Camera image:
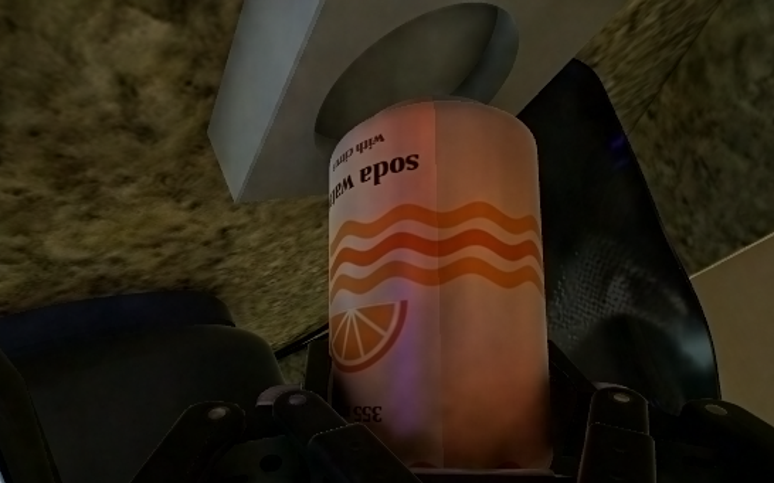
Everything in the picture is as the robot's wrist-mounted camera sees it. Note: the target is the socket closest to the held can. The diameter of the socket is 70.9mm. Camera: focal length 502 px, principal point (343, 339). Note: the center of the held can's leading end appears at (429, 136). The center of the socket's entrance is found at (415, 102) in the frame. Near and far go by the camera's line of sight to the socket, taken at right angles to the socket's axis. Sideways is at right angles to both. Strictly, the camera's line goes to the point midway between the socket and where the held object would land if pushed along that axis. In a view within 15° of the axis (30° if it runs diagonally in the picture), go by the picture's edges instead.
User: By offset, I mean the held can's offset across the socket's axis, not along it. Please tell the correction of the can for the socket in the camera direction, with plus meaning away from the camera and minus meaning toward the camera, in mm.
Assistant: -5 mm

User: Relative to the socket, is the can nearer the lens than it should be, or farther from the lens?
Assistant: Farther

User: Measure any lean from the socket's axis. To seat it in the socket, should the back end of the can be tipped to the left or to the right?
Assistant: right

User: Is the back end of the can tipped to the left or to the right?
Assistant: left
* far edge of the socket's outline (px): (436, 146)
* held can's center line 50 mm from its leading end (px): (432, 283)
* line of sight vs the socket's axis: 59°
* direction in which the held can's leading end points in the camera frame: [0.00, -0.99, 0.13]
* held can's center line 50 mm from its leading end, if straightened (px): (494, 268)
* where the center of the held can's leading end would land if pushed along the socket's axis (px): (416, 111)
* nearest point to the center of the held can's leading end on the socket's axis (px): (427, 128)
